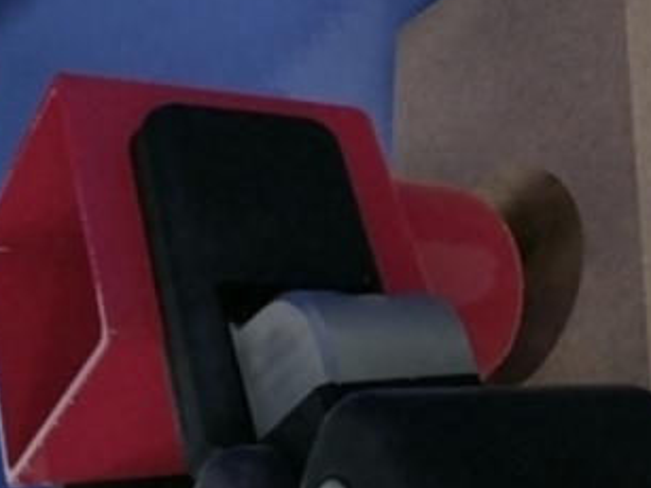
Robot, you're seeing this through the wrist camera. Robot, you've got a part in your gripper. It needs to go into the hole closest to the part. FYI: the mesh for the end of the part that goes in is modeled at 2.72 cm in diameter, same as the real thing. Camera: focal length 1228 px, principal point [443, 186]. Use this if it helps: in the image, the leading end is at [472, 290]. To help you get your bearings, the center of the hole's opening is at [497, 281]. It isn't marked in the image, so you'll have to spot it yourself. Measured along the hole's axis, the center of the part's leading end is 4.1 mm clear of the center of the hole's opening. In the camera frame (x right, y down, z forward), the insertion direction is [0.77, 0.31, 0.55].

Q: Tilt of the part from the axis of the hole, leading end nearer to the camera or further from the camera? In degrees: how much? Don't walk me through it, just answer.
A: 3° further
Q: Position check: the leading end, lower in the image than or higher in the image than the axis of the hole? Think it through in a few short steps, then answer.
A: Leading end at [472, 290], hole at [497, 281]
Gap along the axis ≈ 4.1 mm
Pushed straight in, it lands at [495, 298]
Its miss has a component of 16.6 px toward the bottom of the picture
Scale that way ≈ 7.63 px/mm
Offset = 16.6 / 7.63 = 2.2 mm
=> lower
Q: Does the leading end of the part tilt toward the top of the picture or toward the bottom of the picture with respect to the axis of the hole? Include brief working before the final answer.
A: Leading end at [472, 290]
50 mm back along its center line: [97, 283]
If it were straight, that would be at [115, 167]
The difference has a component of 114.9 px toward the bottom of the picture
At about 9.51 px/mm, that's 114.9 / 9.51 = 12.1 mm
Its back end leans asin(12.1 / 50) = 14° that way, so its leading end points toward the top of the picture
=> up
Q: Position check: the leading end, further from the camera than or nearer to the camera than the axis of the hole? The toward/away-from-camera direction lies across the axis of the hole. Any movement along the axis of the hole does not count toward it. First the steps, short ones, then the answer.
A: Leading end at [472, 290], hole at [497, 281]
Gap along the axis ≈ 4.1 mm
Pushed straight in, it lands at [495, 298]
Its miss has a component of 3.7 px nearer to the camera
Scale that way ≈ 4.66 px/mm
Offset = 3.7 / 4.66 = 0.8 mm
=> nearer
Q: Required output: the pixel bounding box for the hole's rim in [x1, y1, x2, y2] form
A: [422, 167, 582, 400]
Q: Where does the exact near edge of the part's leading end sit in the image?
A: [530, 309]
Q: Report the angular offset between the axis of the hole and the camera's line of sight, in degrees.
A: 52
